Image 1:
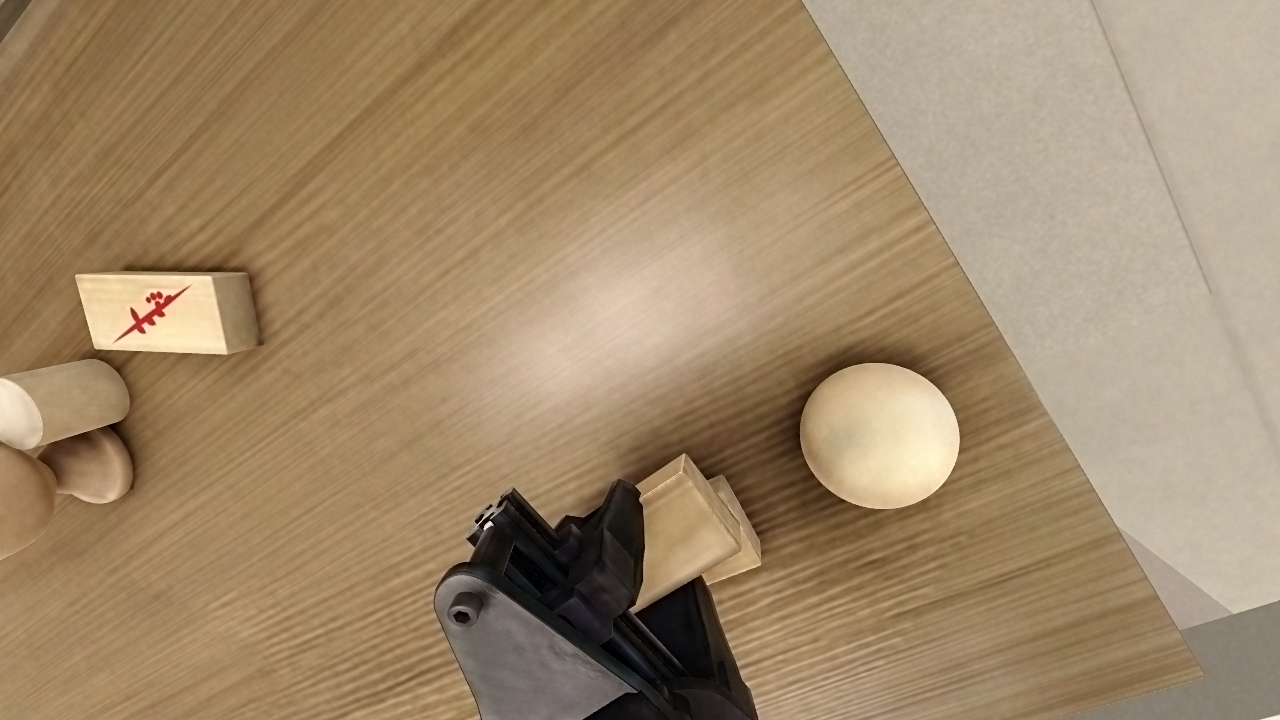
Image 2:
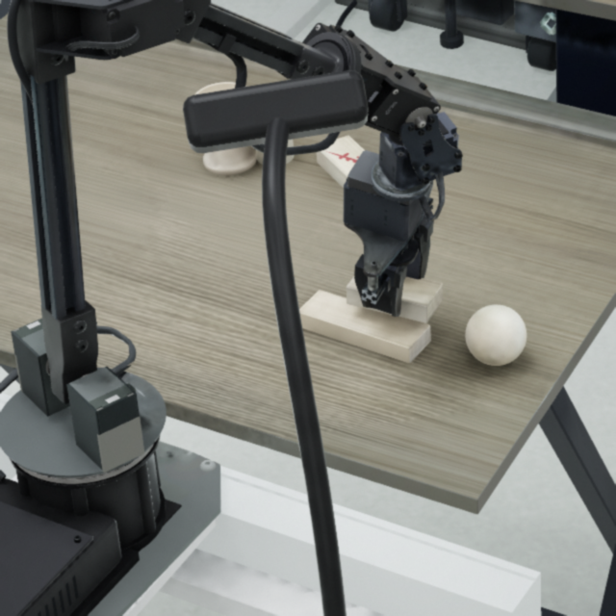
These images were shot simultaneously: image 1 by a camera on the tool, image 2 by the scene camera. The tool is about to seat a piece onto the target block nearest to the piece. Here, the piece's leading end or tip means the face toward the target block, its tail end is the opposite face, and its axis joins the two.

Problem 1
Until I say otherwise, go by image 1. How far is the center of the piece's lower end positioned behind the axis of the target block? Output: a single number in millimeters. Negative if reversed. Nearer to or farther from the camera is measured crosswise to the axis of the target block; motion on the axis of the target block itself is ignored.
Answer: -23

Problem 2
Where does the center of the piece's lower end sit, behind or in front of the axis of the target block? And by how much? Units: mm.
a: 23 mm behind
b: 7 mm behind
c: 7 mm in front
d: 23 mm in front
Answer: d

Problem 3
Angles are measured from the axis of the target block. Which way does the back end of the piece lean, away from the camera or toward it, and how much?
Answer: Toward the camera, 2.3 degrees.

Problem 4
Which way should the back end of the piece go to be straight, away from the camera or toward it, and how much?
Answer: Away from the camera, 2.3 degrees.

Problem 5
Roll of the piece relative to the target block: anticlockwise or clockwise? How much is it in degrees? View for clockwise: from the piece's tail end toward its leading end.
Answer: anticlockwise, 8.4°

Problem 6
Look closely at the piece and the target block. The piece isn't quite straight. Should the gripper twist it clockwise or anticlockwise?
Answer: clockwise
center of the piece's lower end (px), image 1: (638, 535)
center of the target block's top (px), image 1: (626, 574)
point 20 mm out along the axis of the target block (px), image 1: (614, 614)
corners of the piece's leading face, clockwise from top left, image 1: (543, 546), (685, 452), (741, 524), (597, 611)
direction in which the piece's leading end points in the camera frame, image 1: [0.15, -0.21, 0.97]
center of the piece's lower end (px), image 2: (394, 301)
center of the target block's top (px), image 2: (363, 318)
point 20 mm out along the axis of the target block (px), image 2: (361, 294)
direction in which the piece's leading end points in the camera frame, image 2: [0.03, 0.80, 0.60]
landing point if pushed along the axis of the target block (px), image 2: (395, 312)
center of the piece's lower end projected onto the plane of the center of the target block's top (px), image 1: (643, 521)
